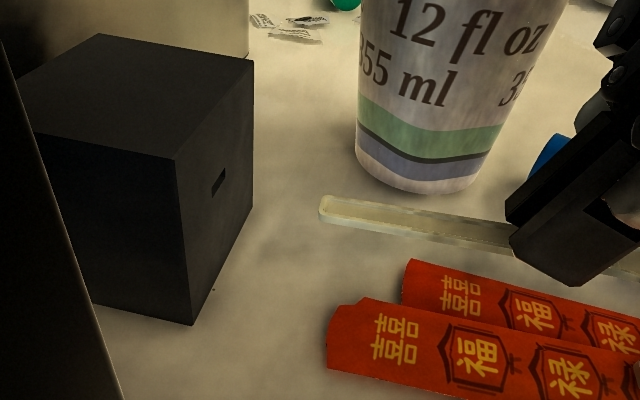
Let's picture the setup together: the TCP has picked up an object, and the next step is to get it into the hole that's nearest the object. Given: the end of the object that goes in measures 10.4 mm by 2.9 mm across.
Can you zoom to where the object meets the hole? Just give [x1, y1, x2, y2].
[170, 40, 530, 400]
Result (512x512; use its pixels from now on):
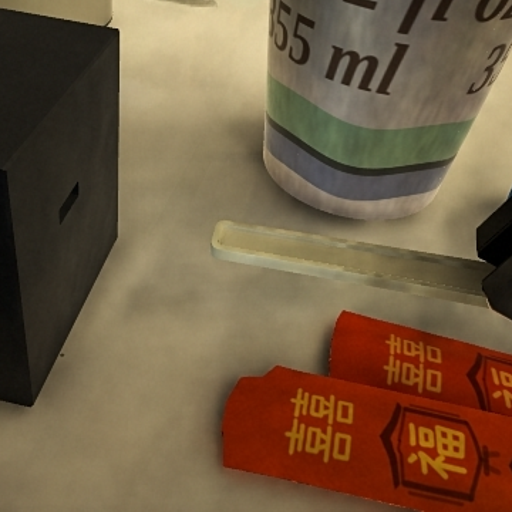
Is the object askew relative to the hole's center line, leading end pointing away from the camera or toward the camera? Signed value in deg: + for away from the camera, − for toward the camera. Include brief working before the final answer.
Leading end at (213, 237)
50 mm back along its center line: (456, 279)
If it were straight, that would be at (456, 287)
The difference has a component of 0.9 px away from the camera
At about 1.4 px/mm, that's 0.9 / 1.4 = 0.6 mm
Its rear end leans asin(0.6 / 50) = 1° that way, so its leading end points toward the camera
Answer: -1
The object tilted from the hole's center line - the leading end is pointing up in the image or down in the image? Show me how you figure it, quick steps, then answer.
Leading end at (213, 237)
50 mm back along its center line: (456, 279)
If it were straight, that would be at (456, 287)
The difference has a component of 8.1 px up in the image
At about 4.97 px/mm, that's 8.1 / 4.97 = 1.6 mm
Its rear end leans asin(1.6 / 50) = 2° that way, so its leading end points down in the image
Answer: Down
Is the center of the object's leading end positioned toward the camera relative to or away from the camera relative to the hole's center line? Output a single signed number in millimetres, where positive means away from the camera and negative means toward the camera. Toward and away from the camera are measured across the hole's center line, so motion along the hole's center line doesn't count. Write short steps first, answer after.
Leading end at (213, 237), hole at (69, 202)
Gap along the axis ≈ 31.9 mm
Pushed straight in, it lands at (66, 207)
Its miss has a component of 1.8 px toward the camera
Scale that way ≈ 1.47 px/mm
Offset = 1.8 / 1.47 = 1.2 mm
Answer: -1.2
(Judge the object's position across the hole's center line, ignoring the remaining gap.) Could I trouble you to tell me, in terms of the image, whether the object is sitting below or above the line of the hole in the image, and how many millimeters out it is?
Below, 1.3 mm
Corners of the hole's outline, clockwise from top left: (78, 180), (79, 194), (59, 225), (58, 210)
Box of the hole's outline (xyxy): [58, 180, 79, 225]
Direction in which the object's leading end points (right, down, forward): [-0.98, -0.17, 0.08]
